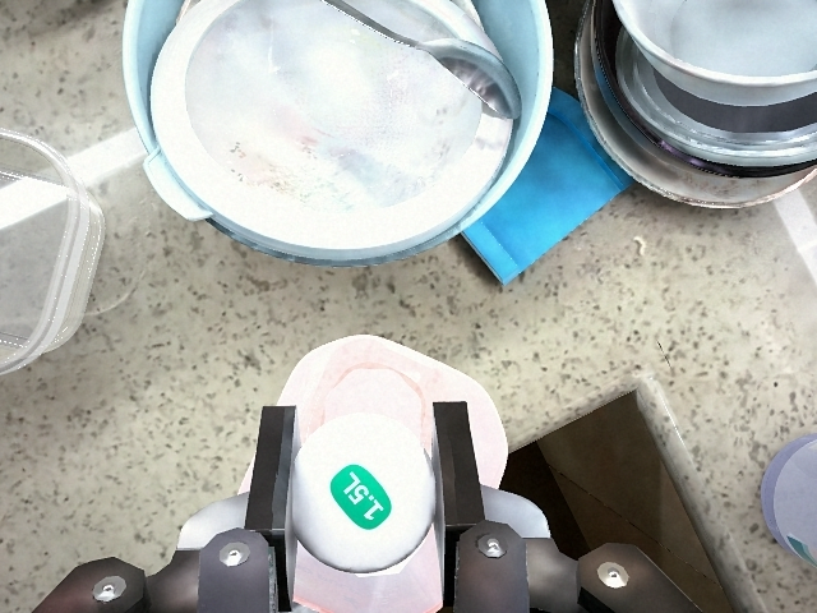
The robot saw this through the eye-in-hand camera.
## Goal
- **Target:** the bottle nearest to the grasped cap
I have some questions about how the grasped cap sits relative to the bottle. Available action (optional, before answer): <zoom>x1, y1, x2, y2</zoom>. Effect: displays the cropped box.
<zoom>160, 283, 490, 613</zoom>
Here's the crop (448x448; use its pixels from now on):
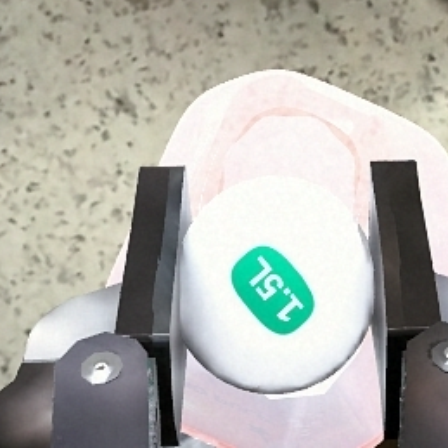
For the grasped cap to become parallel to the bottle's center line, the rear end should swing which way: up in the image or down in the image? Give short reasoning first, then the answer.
Leading end at [276, 272]
20 mm back along its center line: [274, 291]
If it were straight, that would be at [275, 296]
The difference has a component of 5.2 px up in the image
At about 6.99 px/mm, that's 5.2 / 6.99 = 0.7 mm
Its rear end leans asin(0.7 / 20) = 2° that way, so its leading end points down in the image
Final answer: down
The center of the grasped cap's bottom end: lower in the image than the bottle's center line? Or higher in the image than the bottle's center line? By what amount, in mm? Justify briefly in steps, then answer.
Leading end at [276, 272], bottle at [291, 329]
Gap along the axis ≈ 22.1 mm
Pushed straight on, it lands at [277, 252]
Its miss has a component of 78.0 px up in the image
Scale that way ≈ 5.55 px/mm
Offset = 78.0 / 5.55 = 14.1 mm
Final answer: higher, 14.1 mm
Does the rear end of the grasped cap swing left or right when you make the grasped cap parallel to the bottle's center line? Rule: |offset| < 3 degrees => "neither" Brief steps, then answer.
Leading end at [276, 272]
20 mm back along its center line: [274, 291]
If it were straight, that would be at [275, 296]
The difference has a component of 1.1 px left
At about 6.91 px/mm, that's 1.1 / 6.91 = 0.2 mm
Its rear end leans asin(0.2 / 20) = 1° that way, so its leading end points right
Final answer: neither
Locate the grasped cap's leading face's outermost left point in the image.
[178, 273]
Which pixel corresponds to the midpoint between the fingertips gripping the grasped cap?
[281, 205]
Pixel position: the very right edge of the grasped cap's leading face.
[373, 272]
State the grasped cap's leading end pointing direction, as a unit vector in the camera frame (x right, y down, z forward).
[-0.04, 0.08, 1.00]
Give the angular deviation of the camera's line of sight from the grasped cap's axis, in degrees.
8 degrees
